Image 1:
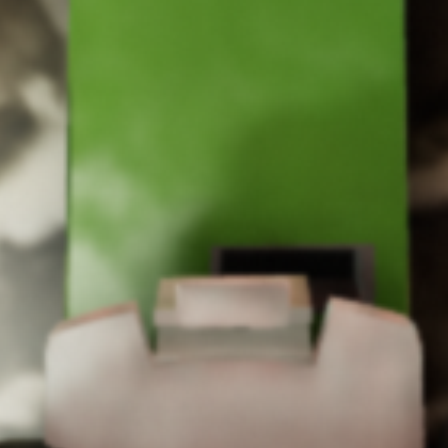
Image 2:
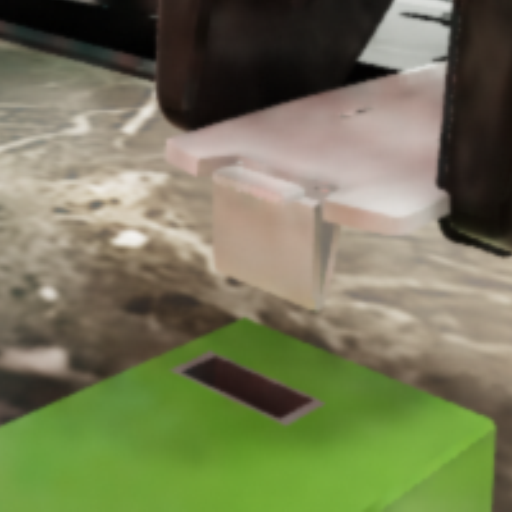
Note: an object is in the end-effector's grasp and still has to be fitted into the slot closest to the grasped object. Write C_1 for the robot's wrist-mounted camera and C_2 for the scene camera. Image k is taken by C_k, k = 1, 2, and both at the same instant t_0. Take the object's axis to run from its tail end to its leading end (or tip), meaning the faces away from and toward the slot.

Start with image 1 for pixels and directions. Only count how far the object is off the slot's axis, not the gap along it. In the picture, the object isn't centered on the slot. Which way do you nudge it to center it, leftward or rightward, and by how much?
Rightward, 4.6 mm
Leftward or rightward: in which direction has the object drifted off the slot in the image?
Leftward
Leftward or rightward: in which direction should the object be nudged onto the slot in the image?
Rightward
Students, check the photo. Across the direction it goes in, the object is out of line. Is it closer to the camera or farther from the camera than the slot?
Closer
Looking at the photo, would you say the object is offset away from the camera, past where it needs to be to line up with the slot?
No
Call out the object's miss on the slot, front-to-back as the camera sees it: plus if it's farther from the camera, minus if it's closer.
-4.0 mm
